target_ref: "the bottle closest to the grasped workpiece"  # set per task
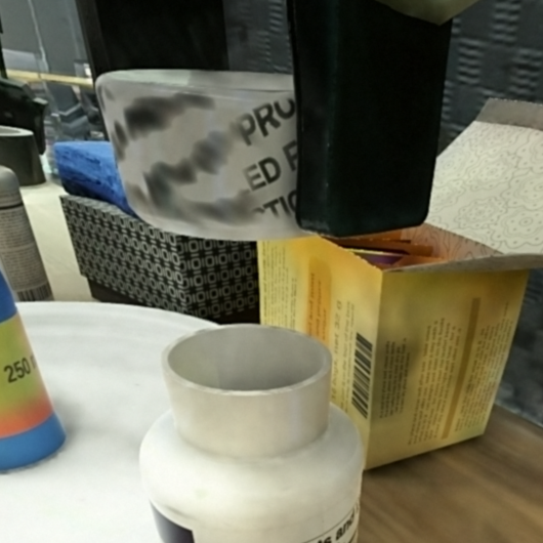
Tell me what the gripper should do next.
Tilt the grasped workpiece's rear end 4 deg right and 3 deg farther from the camera, pivoting on its lower end. Move the grasped workpiece 3.0 mm left and 4.5 mm closer to the camera. Then slide it straight on.
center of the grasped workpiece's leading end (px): (256, 208)
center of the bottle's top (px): (249, 354)
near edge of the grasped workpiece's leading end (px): (261, 243)
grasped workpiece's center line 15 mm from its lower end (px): (242, 95)
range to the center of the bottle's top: 9.8 cm
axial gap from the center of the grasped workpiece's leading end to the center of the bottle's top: 24.1 mm
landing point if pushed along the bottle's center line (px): (265, 344)
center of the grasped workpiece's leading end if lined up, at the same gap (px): (237, 212)
